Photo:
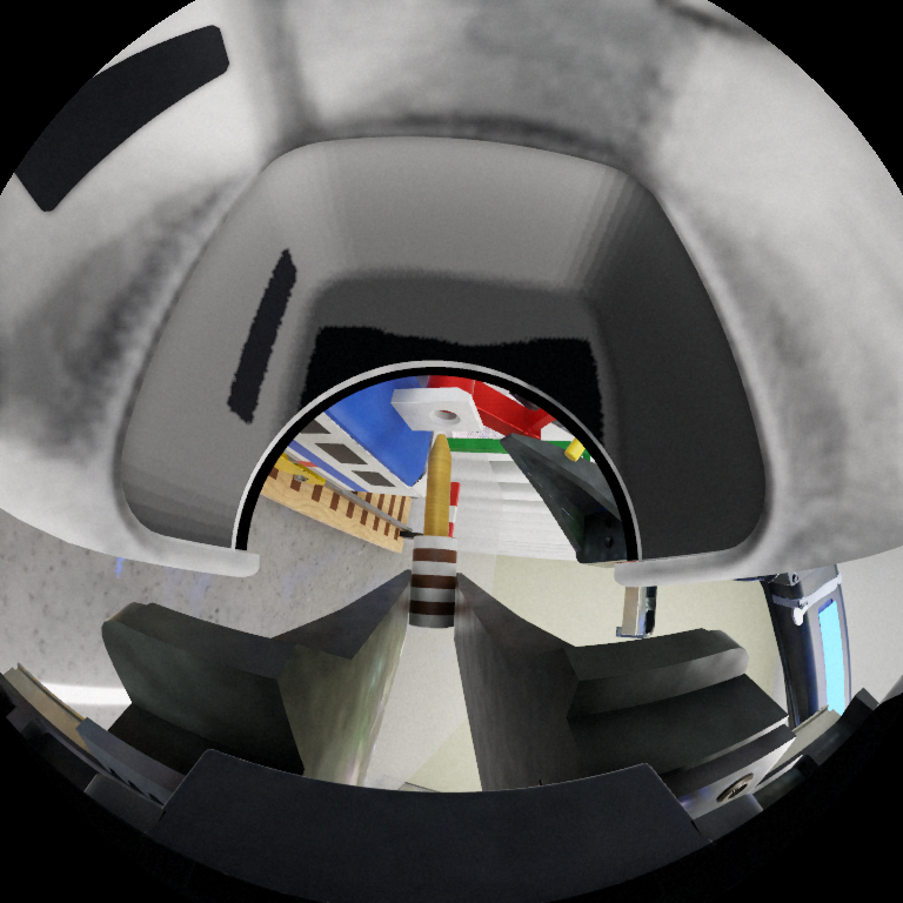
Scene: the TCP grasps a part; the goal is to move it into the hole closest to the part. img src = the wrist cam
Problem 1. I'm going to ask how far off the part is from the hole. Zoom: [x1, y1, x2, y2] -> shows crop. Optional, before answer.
[370, 380, 510, 520]
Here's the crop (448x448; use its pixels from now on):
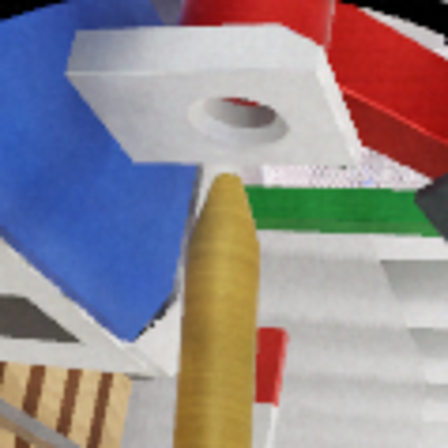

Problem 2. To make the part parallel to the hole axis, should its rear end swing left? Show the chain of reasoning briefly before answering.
Leading end at (227, 179)
20 mm back along its center line: (217, 357)
If it were straight, that would be at (191, 354)
The difference has a component of 25.6 px right
At about 9.74 px/mm, that's 25.6 / 9.74 = 2.6 mm
Its rear end leans asin(2.6 / 20) = 7° that way, so its leading end points left
Answer: yes

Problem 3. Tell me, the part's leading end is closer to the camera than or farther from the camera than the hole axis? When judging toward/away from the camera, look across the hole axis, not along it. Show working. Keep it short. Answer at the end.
Leading end at (227, 179), hole at (238, 120)
Gap along the axis ≈ 8.3 mm
Pushed straight in, it lands at (241, 112)
Its miss has a component of 8.4 px closer to the camera
Scale that way ≈ 4.03 px/mm
Offset = 8.4 / 4.03 = 2.1 mm
Answer: closer

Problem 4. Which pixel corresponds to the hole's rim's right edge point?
(282, 130)

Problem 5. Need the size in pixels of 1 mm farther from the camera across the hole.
4.0

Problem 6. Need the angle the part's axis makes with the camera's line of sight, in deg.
66°

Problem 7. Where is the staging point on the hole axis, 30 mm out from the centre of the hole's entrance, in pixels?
(186, 374)

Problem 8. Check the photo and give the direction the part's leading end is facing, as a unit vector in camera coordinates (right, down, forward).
[0.04, -0.93, 0.37]

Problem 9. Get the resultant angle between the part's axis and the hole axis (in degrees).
8°
